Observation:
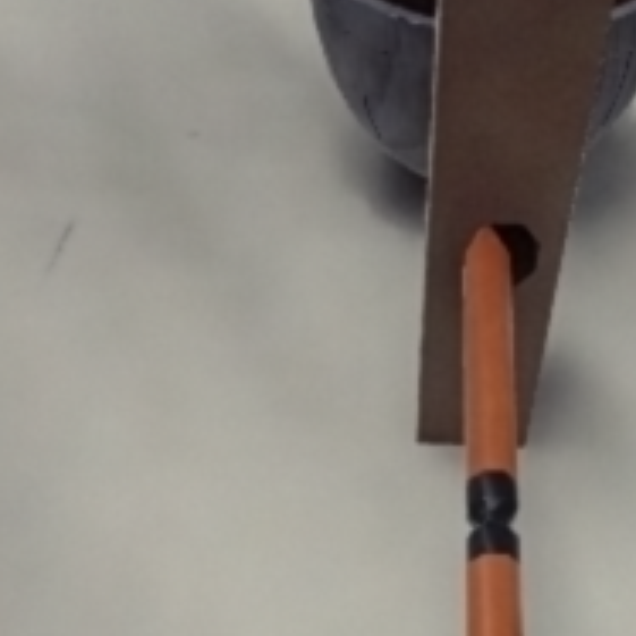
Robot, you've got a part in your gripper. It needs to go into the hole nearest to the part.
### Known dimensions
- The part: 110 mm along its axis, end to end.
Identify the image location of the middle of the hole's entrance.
[504, 256]
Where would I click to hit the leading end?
[486, 234]
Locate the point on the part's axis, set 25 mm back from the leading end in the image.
[488, 355]
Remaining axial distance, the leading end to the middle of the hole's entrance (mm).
3 mm
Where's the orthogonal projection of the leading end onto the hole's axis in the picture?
[504, 267]
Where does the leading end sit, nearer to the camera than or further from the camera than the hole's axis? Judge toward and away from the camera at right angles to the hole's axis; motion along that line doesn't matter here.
nearer
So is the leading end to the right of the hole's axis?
no
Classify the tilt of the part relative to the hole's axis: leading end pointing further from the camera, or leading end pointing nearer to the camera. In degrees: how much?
nearer, 1°
